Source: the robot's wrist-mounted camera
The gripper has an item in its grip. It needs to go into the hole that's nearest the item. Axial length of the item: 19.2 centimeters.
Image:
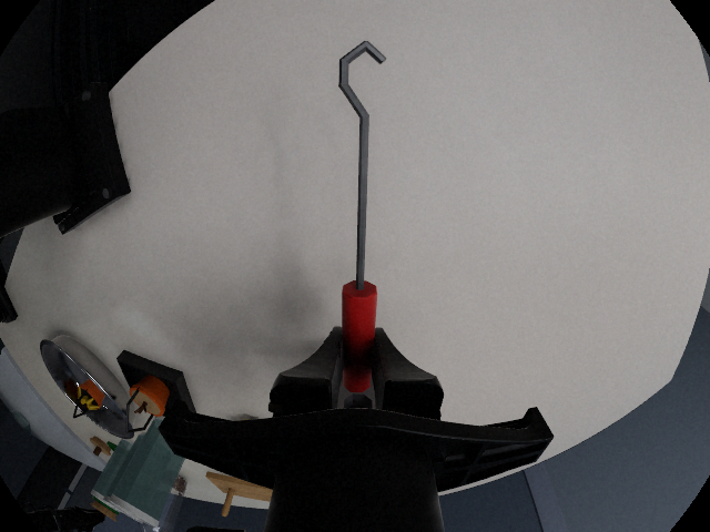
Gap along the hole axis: 20.4 mm
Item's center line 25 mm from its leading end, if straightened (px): (358, 356)
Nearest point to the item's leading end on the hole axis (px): (359, 386)
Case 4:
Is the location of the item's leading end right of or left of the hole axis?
Left
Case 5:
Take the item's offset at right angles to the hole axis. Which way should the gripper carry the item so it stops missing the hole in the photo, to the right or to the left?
It should carry it to the right.
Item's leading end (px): (356, 383)
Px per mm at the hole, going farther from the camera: 1.1
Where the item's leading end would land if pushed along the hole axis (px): (355, 401)
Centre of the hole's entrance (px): (358, 404)
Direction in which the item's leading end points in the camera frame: [-0.02, 0.90, 0.44]
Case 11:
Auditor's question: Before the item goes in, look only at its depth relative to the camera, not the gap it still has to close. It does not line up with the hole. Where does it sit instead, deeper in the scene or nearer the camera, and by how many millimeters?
Deeper in the scene, 2.5 mm
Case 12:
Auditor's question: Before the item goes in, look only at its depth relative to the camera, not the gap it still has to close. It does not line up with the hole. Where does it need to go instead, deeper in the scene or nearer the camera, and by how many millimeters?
Nearer the camera, 2.5 mm
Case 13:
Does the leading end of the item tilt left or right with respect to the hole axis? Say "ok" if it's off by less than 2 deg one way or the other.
ok
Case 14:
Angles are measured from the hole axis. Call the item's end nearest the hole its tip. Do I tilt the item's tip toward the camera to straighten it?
Yes.
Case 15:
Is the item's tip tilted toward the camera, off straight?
No.
